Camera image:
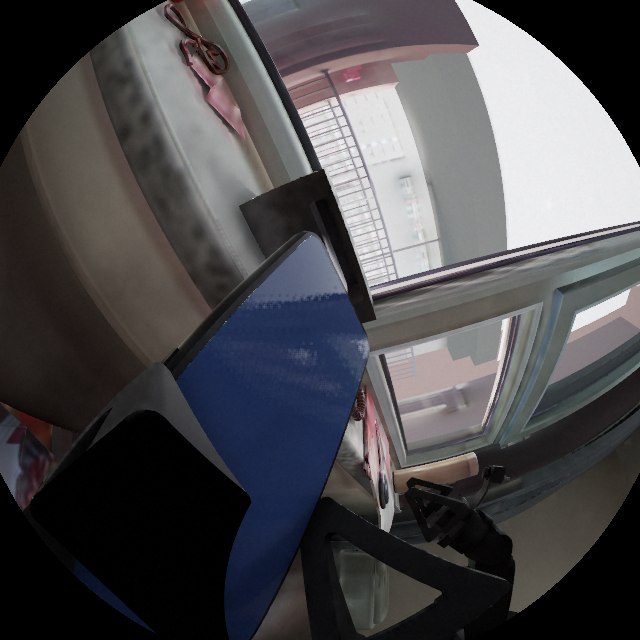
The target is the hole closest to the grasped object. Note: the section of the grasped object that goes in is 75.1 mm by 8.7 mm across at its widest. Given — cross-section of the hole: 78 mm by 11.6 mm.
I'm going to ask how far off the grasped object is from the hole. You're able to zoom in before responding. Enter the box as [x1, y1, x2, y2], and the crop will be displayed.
[130, 90, 510, 470]
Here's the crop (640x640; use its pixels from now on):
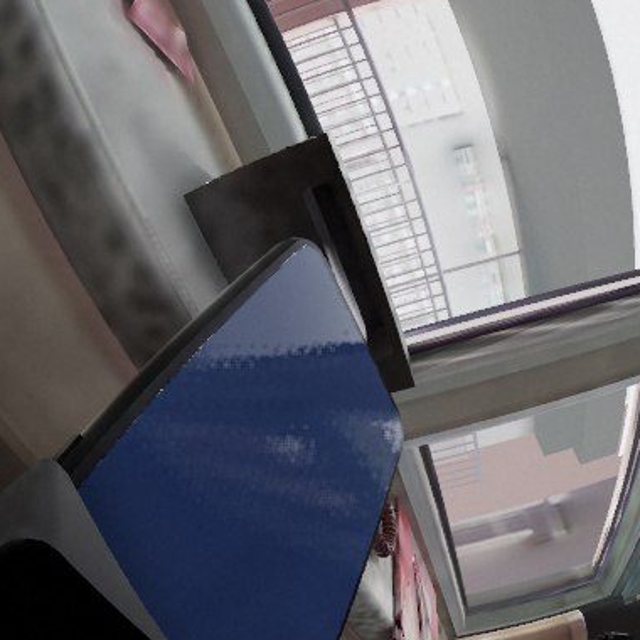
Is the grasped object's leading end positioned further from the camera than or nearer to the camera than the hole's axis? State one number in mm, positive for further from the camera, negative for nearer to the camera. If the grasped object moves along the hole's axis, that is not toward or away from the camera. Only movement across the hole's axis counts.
3.6
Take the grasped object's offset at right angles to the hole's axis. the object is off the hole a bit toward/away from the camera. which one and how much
away, 3.6 mm
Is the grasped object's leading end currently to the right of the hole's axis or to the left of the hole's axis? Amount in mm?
0.6 mm right
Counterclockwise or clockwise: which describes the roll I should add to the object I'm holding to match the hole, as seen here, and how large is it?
Clockwise, 6°.
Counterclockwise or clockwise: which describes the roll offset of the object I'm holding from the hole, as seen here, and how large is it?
Counterclockwise, 6°.
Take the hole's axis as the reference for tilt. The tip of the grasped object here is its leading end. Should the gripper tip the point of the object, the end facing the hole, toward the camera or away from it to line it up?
Away from it
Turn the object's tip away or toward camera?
away
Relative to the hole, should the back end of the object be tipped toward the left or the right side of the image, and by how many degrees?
Toward the right side, 17 degrees
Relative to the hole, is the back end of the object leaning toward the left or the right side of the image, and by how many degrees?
Toward the left side, 17 degrees
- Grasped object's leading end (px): (355, 343)
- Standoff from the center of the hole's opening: 42.5 mm
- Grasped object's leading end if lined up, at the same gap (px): (353, 332)
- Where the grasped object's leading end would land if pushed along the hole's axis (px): (354, 286)
